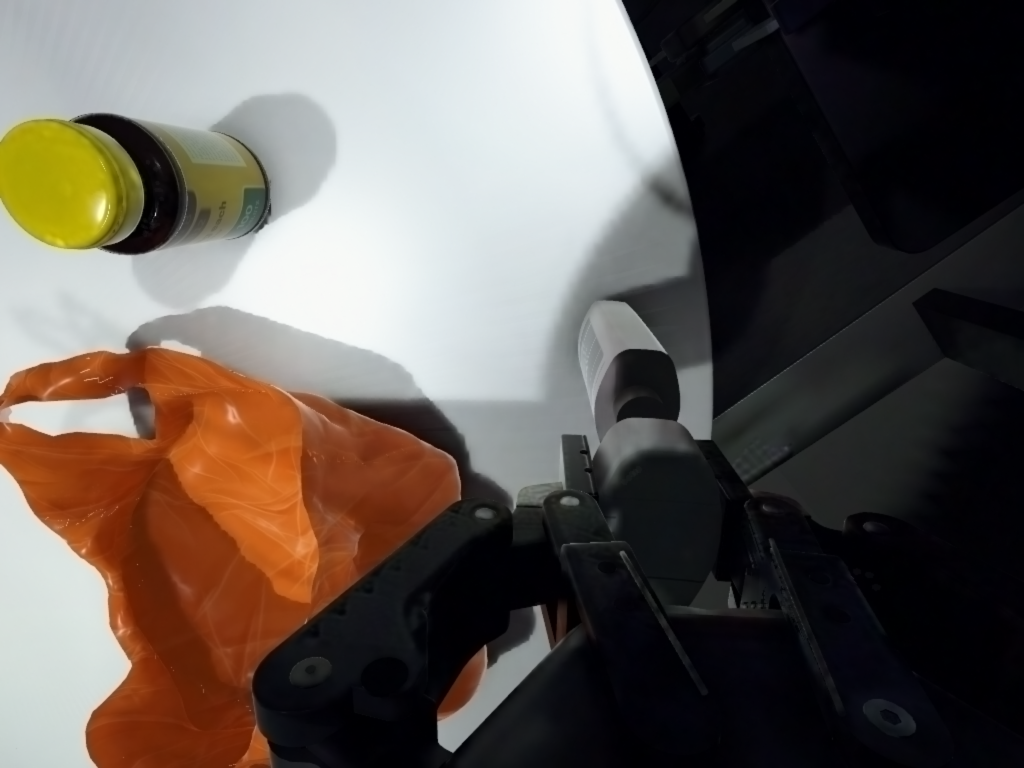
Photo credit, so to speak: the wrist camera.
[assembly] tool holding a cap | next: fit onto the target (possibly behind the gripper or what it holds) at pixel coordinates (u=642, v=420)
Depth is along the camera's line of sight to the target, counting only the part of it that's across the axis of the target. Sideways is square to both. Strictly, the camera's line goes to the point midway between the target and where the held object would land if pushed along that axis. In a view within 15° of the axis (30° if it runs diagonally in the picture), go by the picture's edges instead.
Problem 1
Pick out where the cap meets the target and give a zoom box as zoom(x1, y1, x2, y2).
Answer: zoom(450, 370, 690, 610)
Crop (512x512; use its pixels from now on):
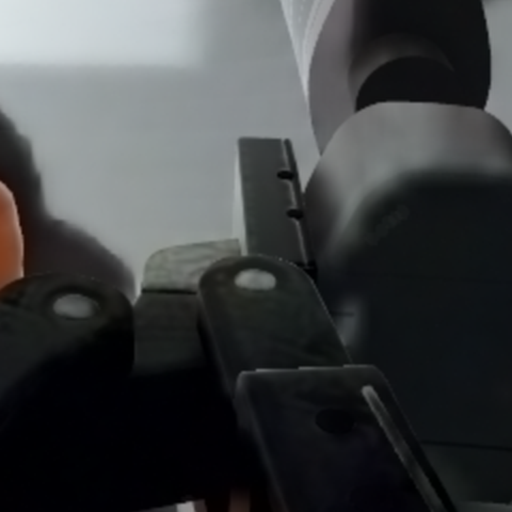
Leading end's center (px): [407, 269]
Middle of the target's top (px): [410, 107]
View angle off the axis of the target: 24.2 deg
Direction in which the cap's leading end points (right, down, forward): [0.04, -0.31, 0.95]
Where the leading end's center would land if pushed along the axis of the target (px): [355, 113]

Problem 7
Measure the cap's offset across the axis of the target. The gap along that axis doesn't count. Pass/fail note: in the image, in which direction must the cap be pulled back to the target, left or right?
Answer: Right

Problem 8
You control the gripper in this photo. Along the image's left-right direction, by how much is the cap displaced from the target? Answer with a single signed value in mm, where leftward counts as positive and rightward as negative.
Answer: +8.7 mm

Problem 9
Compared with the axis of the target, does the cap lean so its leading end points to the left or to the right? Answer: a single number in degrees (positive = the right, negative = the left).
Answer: -0.4
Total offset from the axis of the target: 9.0 mm
